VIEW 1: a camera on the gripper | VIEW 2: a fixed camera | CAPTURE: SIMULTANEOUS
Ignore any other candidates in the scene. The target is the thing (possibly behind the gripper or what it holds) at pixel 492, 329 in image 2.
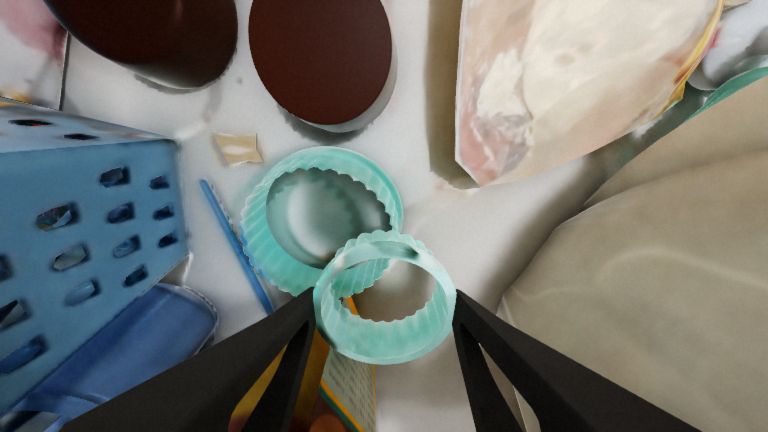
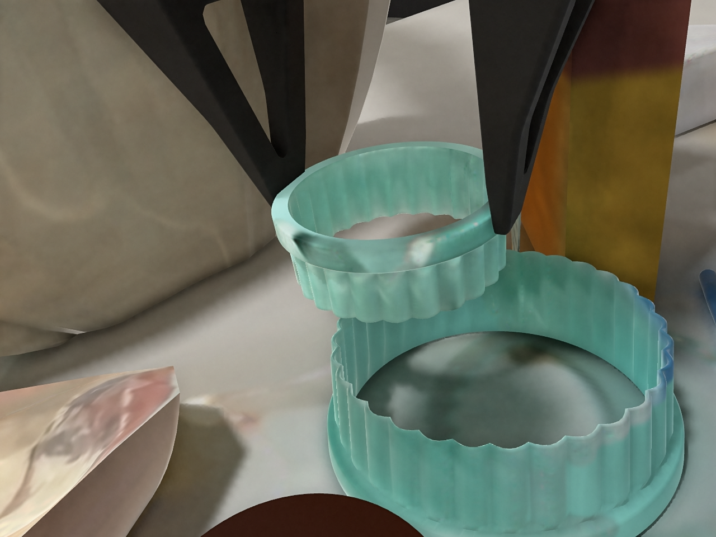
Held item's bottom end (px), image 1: (384, 280)
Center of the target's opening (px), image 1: (318, 241)
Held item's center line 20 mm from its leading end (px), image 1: (384, 306)
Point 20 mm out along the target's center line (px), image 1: (307, 263)
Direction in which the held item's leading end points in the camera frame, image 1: [-0.01, -0.37, 0.93]
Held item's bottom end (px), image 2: (400, 260)
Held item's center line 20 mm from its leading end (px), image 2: (392, 200)
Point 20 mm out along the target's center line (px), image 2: (489, 260)
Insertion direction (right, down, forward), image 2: [0.14, 0.85, 0.51]
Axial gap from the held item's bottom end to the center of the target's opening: 1.6 mm
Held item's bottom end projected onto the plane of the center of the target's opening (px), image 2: (400, 265)
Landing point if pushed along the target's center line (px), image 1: (384, 278)
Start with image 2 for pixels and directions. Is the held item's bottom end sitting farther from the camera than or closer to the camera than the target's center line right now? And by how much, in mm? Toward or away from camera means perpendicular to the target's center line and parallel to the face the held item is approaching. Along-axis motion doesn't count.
Farther, 34.4 mm
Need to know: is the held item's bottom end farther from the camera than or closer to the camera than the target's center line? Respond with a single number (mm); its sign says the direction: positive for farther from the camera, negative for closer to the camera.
34.4
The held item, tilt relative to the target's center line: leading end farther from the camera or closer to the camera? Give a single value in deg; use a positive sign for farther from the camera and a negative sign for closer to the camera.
0.2
